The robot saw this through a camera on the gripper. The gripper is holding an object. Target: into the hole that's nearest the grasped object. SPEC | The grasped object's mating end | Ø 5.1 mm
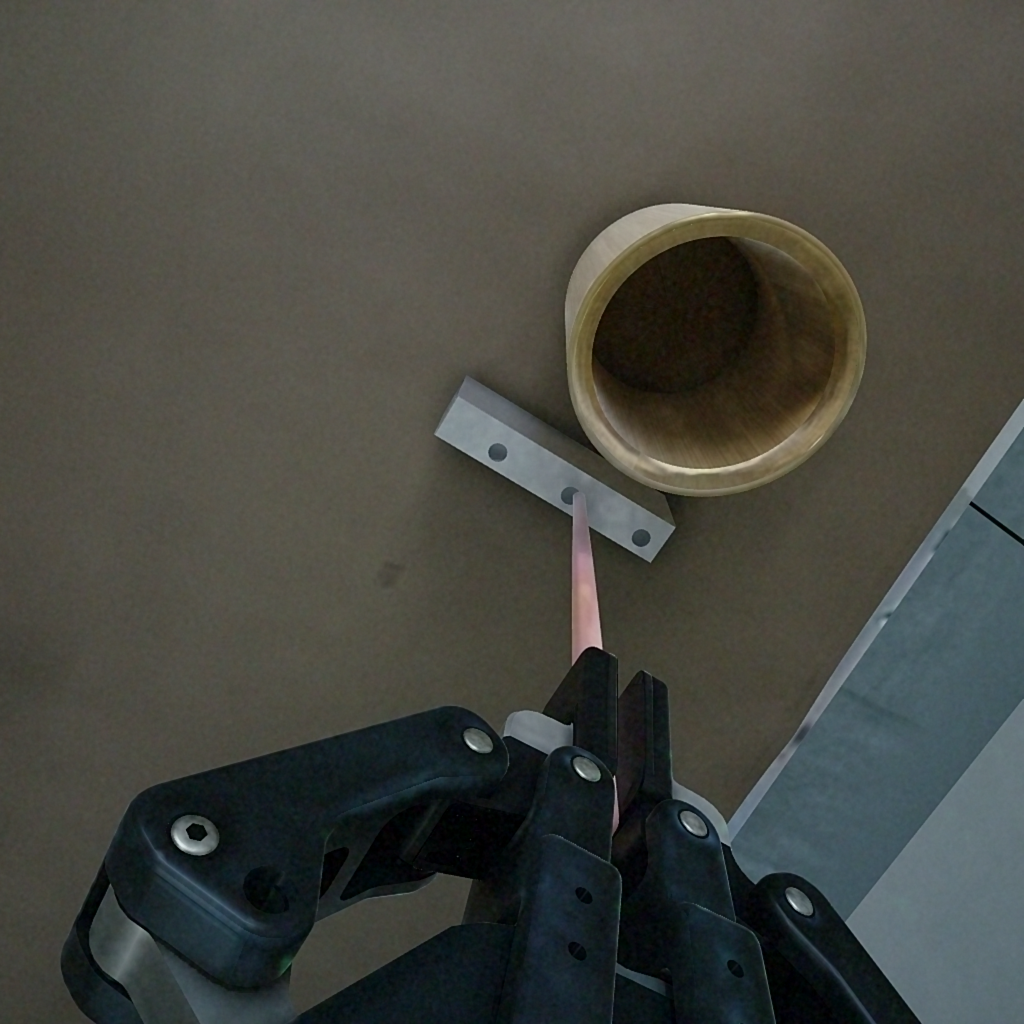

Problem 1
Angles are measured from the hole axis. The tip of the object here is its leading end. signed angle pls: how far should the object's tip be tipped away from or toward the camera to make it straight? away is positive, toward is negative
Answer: -4°
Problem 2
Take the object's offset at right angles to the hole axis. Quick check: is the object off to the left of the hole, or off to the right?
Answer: It's off to the right.
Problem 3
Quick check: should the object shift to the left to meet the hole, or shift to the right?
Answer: It should shift to the left.
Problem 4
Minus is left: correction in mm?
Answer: -3.4 mm
